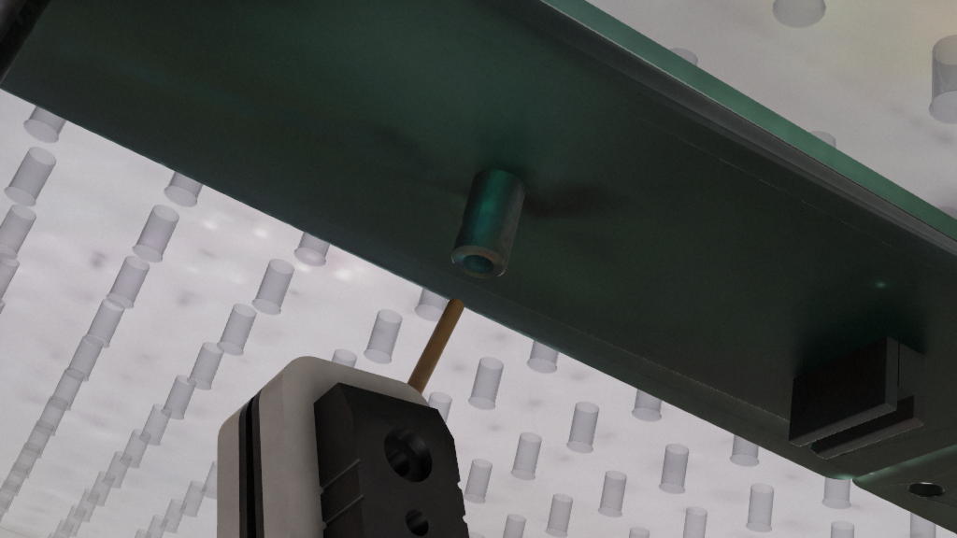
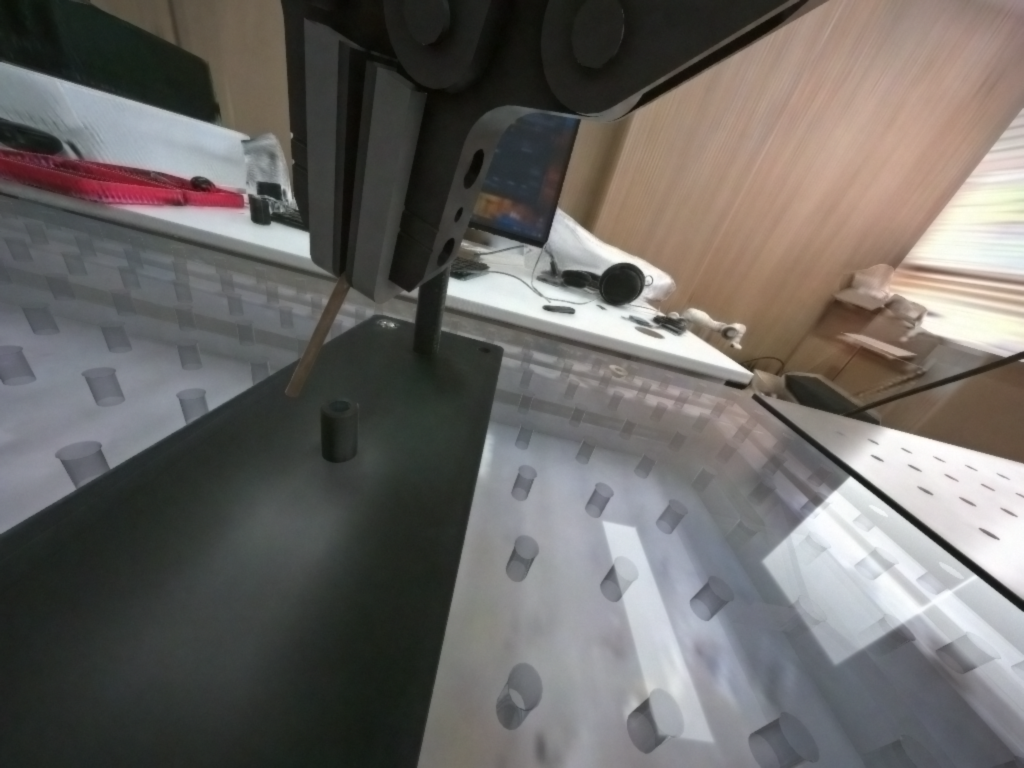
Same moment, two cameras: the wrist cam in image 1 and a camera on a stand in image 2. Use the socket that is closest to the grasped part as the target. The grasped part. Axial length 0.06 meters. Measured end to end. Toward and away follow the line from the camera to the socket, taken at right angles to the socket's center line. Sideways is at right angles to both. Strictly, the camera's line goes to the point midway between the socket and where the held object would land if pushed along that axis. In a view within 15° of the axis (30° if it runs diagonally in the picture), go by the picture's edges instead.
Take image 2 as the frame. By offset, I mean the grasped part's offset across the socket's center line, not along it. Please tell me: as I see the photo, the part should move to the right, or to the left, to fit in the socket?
To the right
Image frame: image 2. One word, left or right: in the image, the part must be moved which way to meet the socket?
right
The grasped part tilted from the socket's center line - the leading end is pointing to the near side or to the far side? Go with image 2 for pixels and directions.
near side
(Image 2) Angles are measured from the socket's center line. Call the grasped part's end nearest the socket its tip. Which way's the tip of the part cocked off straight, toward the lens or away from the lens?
Toward
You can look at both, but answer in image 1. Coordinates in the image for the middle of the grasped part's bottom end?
(456,304)
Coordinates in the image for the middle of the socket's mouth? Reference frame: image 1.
(478,264)
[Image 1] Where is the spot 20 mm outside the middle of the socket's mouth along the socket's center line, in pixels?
(444,388)
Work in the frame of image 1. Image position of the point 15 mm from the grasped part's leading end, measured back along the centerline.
(425,366)
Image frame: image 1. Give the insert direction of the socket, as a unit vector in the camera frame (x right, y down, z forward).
[0.22, -0.82, 0.53]
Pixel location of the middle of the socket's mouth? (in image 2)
(340,406)
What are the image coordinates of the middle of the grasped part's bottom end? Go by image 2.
(291,394)
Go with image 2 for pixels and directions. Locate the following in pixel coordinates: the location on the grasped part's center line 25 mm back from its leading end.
(338,295)
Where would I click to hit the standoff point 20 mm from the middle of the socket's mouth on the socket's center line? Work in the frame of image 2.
(339,325)
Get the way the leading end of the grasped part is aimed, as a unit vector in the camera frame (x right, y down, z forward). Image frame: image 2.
[-0.53, 0.83, 0.19]
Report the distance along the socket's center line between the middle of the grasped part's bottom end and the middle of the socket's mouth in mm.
1.6 mm
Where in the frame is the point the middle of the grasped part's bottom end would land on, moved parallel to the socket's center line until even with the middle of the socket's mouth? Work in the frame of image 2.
(291,400)
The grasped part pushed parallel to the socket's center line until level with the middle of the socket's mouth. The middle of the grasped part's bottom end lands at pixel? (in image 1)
(459,295)
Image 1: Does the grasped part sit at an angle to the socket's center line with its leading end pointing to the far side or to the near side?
far side
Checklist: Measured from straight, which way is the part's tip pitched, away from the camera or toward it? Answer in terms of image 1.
The tip is pitched 21° away from the camera.
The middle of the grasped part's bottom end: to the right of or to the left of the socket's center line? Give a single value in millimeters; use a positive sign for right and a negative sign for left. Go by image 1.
-1.5
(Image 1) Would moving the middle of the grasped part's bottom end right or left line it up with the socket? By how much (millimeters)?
right, 1.5 mm
